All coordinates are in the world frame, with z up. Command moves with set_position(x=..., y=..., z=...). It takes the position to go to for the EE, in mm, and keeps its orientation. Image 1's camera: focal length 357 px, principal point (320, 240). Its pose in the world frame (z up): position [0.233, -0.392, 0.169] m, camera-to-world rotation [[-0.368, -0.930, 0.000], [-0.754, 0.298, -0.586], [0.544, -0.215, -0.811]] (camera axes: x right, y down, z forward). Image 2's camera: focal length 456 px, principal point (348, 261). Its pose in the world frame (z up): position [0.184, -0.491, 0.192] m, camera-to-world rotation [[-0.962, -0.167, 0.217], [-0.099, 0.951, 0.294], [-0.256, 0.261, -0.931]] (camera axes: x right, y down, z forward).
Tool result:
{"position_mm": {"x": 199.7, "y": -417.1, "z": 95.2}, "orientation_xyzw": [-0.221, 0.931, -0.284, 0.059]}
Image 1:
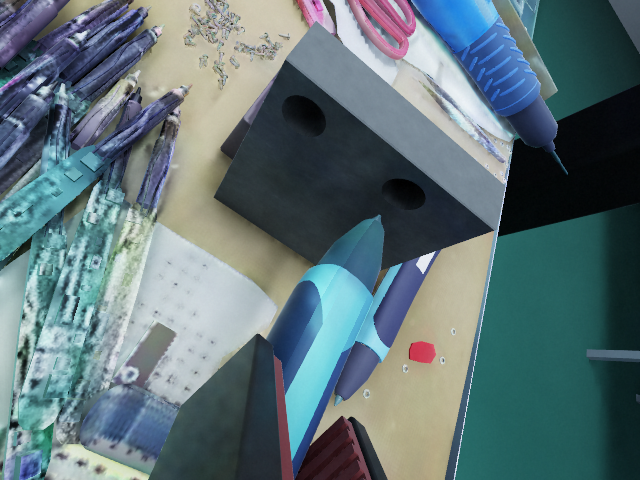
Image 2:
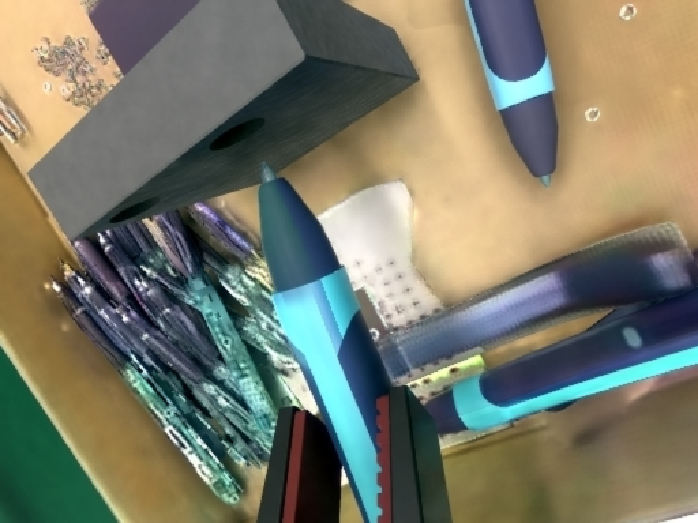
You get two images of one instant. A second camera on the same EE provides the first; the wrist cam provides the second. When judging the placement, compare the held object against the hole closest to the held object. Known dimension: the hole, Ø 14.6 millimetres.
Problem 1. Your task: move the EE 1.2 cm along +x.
set_position(x=211.7, y=-417.1, z=95.2)

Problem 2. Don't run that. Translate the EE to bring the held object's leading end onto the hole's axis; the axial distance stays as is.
set_position(x=199.1, y=-417.6, z=102.3)
